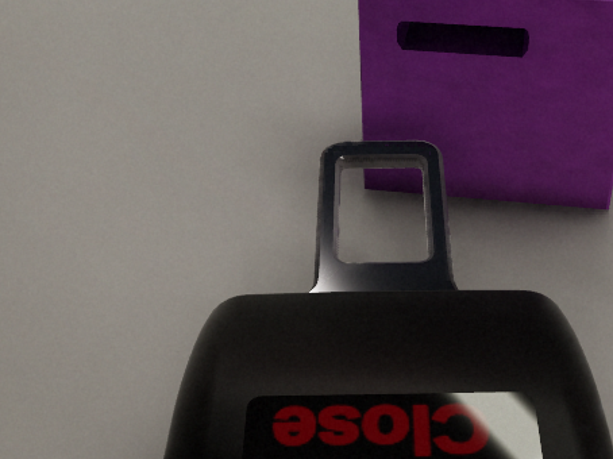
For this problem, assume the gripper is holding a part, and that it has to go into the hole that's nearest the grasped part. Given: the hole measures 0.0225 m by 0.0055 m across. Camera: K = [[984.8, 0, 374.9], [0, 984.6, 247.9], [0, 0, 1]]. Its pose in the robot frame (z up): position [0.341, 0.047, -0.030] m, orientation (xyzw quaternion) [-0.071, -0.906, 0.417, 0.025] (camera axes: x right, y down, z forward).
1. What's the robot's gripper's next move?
Swing the part's tail end 10 degrees left and 2 degrees toward the camera, pivoting on its leading end. Shift the part 9.0 mm right and 12.3 mm toward the camera. Then slide it straight in.

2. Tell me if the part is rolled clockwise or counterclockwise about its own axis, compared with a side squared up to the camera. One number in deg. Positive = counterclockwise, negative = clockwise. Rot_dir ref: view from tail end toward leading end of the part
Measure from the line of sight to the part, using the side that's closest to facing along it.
-1

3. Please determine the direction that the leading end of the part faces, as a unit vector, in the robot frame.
[-0.14, -0.99, 0.07]

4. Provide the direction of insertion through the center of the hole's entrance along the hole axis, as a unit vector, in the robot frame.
[-0.31, -0.95, 0.00]

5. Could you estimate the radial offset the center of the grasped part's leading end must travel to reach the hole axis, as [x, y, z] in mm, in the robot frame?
[-10.6, 3.4, 10.4]

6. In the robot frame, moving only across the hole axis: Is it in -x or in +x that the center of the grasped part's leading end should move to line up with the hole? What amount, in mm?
-x, 10.6 mm

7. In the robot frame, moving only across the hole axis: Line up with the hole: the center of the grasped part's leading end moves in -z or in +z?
+z

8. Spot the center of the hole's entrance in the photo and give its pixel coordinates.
[462, 39]

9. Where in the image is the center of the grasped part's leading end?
[380, 145]

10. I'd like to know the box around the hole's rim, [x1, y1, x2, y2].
[396, 20, 530, 57]

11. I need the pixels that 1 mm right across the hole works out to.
5.9

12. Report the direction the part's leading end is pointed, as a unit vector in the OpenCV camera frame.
[-0.01, -0.70, 0.71]

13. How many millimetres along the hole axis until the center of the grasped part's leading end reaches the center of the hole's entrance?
18.4 mm

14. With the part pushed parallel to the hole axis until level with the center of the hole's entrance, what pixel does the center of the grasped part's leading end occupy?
[397, 87]

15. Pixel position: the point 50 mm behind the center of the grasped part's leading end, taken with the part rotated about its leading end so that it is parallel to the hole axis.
[318, 368]

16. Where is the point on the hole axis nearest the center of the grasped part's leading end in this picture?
[450, 96]
